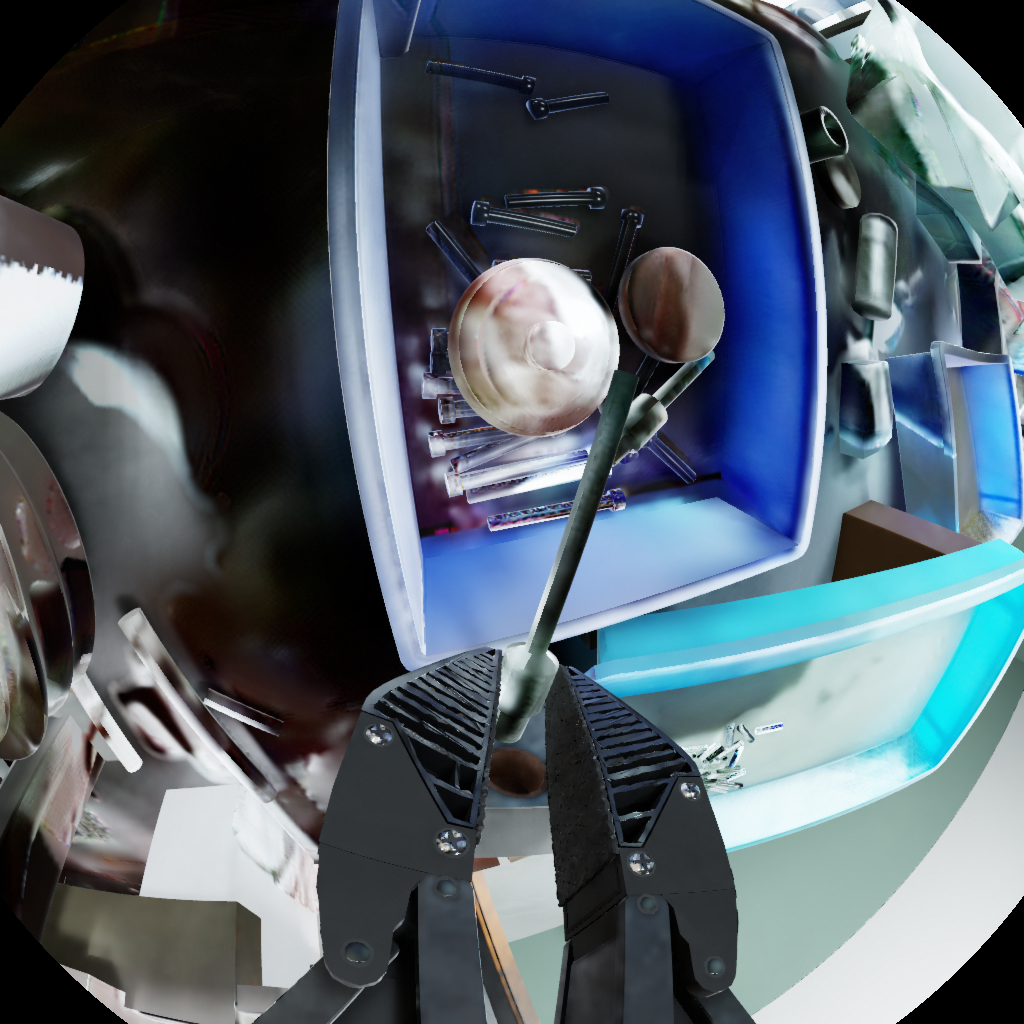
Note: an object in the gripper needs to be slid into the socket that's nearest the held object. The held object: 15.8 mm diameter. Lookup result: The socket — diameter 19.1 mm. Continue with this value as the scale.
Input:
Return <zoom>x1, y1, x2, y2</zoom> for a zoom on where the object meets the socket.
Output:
<zoom>330, 580, 620, 870</zoom>
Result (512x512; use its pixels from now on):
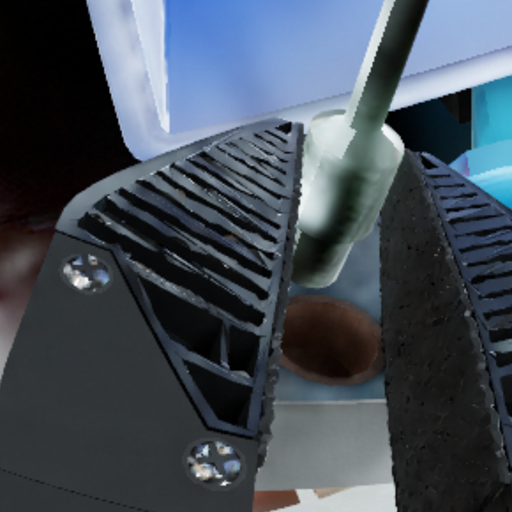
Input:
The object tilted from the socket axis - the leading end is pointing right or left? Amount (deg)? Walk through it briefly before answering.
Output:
Leading end at (307, 266)
50 mm back along its center line: (395, 31)
If it were straight, that would be at (391, 26)
The difference has a component of 5.9 px right
At about 6.56 px/mm, that's 5.9 / 6.56 = 0.9 mm
Its tail end leans asin(0.9 / 50) = 1° that way, so its leading end points left
=> left, 1 degree
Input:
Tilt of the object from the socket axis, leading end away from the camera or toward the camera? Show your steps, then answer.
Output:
If it were straight, the object would be seen about 50° from end-on
It's seen about 48° from end-on
Its tail end leans 50 - 48 = 2° toward the camera, so its leading end points away from the camera
=> away
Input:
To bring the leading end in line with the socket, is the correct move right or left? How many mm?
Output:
right, 7.7 mm
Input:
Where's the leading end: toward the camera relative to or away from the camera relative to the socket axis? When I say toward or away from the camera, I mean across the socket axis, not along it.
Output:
away
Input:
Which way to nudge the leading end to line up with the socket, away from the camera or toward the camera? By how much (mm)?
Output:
toward, 7.9 mm
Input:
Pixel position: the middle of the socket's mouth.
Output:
(326, 337)
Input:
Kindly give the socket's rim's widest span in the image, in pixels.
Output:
109 px
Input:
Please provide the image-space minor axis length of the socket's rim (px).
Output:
72 px
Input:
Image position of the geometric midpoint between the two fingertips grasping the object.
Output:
(343, 152)
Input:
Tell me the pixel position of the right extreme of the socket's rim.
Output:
(378, 355)
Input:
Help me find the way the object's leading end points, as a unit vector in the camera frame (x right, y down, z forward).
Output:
[-0.27, 0.93, 0.25]
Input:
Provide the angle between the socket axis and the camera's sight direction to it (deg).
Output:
46 degrees
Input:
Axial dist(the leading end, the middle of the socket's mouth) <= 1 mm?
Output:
no
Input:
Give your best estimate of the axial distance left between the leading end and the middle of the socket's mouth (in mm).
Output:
8.0 mm
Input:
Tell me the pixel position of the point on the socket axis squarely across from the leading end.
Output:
(338, 307)
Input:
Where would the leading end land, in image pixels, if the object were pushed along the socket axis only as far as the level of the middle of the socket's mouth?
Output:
(296, 296)
